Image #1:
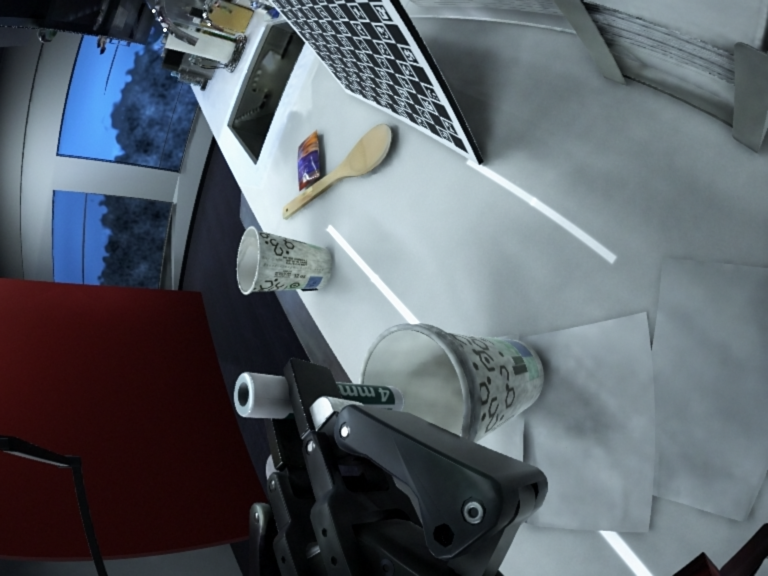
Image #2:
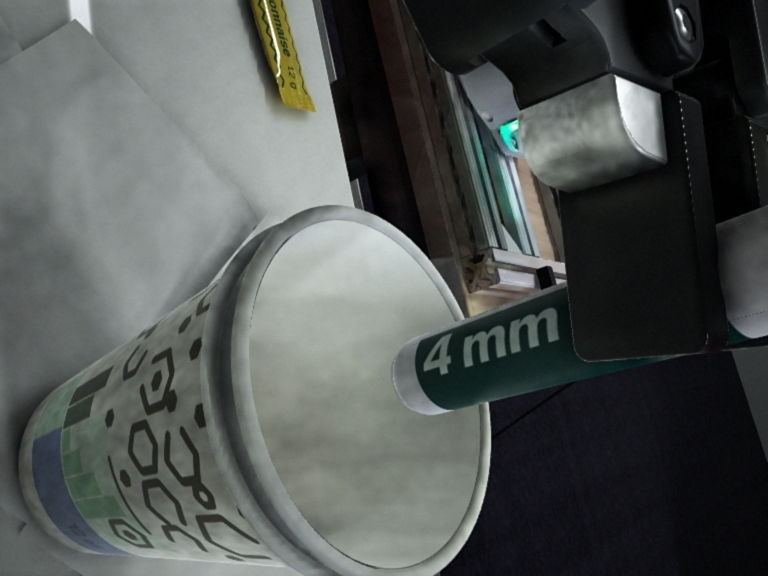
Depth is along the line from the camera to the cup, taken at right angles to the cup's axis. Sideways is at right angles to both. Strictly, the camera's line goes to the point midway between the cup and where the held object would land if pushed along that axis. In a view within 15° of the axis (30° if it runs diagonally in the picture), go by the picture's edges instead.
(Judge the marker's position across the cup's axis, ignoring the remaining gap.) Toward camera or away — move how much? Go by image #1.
0.7 mm toward the camera.
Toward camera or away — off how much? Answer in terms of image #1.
0.7 mm away from the camera.
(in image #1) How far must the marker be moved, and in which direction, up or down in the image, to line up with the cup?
0.6 mm down
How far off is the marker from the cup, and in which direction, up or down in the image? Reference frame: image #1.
0.6 mm up
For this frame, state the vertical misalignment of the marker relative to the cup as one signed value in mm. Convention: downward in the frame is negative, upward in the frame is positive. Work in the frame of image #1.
+0.6 mm
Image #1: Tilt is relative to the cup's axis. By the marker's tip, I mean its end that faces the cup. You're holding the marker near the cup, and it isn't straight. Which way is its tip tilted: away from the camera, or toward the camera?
away
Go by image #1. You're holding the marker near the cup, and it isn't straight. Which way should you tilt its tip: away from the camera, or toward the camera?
toward
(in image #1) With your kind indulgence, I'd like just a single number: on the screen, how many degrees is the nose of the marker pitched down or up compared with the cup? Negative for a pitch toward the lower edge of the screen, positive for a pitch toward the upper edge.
-7°
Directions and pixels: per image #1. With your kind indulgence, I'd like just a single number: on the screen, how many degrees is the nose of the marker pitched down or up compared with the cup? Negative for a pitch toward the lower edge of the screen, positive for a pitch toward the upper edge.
-7°
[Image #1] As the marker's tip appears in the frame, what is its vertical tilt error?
Tip tilted down
